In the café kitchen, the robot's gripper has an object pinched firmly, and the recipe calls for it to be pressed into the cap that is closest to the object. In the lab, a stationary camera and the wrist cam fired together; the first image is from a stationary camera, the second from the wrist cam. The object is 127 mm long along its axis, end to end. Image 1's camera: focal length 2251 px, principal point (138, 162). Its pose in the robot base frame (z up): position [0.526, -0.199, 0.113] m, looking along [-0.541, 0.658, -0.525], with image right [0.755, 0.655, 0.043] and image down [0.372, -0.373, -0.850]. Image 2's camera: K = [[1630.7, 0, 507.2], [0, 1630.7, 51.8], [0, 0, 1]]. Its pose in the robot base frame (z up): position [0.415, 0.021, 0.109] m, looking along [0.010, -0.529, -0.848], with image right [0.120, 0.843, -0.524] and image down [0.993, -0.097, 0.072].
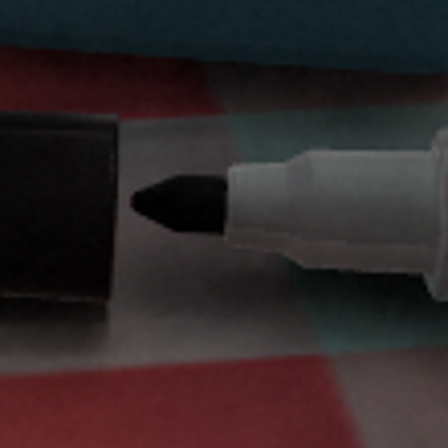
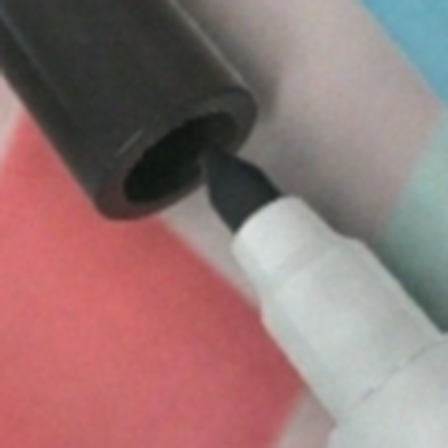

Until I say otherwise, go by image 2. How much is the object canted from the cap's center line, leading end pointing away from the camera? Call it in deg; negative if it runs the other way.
1

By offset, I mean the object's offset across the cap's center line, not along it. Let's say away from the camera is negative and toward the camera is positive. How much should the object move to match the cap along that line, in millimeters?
-0.8 mm

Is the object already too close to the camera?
Yes

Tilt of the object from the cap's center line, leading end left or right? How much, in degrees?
Left, 1°
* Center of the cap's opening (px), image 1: (116, 207)
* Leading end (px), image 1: (131, 201)
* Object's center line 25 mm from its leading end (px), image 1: (419, 212)
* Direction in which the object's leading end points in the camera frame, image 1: [-1.00, -0.04, -0.01]
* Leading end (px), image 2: (206, 151)
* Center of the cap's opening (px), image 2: (180, 157)
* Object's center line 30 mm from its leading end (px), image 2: (430, 427)
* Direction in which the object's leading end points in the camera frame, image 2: [-0.64, -0.69, 0.34]
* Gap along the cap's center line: 1.3 mm
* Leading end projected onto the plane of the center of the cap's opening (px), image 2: (197, 140)
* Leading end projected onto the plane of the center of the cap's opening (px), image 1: (116, 200)
